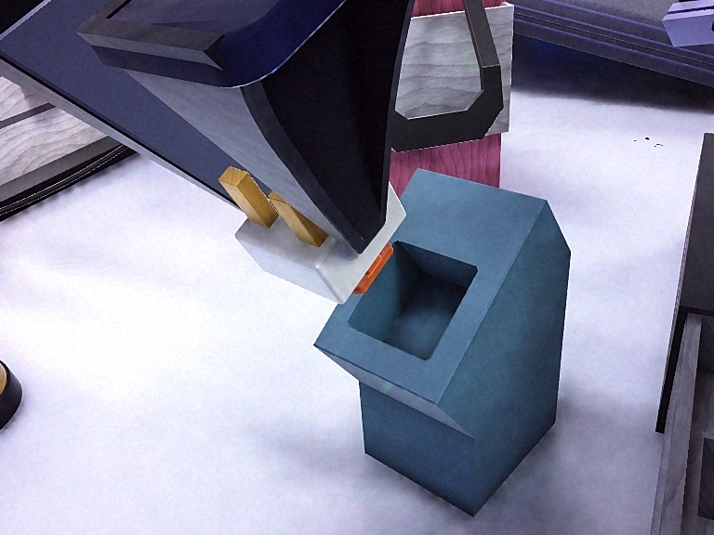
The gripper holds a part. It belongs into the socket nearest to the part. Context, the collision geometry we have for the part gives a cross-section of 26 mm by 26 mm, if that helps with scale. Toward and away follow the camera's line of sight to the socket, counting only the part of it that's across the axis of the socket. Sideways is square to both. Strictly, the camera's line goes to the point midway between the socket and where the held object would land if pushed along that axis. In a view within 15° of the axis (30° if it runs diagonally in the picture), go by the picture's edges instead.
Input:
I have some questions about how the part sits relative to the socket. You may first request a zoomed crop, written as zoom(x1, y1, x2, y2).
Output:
zoom(230, 160, 530, 460)
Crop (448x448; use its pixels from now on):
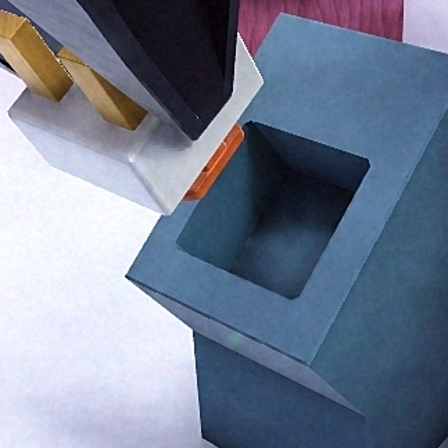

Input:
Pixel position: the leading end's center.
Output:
(172, 149)

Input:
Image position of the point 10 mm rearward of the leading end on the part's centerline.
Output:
(146, 111)

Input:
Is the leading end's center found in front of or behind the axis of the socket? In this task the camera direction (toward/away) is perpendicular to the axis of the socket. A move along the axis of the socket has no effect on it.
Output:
Behind

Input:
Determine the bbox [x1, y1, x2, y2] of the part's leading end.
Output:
[94, 93, 253, 212]

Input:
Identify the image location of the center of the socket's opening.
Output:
(270, 205)

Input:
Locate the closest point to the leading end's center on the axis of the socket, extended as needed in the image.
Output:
(211, 140)

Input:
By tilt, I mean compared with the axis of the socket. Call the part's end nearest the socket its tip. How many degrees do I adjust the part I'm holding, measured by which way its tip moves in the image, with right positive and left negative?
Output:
7°

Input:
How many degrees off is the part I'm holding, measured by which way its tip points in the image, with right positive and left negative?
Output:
-7°

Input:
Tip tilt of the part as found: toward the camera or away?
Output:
As found, the tip is tilted 2° toward the camera.

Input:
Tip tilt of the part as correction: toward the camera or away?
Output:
As correction, the tip should be tilted 2° away from the camera.

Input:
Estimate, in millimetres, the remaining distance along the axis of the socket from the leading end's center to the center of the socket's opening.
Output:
22.9 mm

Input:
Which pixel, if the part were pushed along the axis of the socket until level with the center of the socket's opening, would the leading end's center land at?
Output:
(233, 212)

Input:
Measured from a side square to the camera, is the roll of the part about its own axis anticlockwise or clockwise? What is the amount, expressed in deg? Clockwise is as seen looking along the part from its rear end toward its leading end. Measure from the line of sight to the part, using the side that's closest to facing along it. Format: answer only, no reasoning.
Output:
Anticlockwise, 27°

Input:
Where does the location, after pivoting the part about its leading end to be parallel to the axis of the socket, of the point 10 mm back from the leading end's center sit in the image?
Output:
(141, 117)
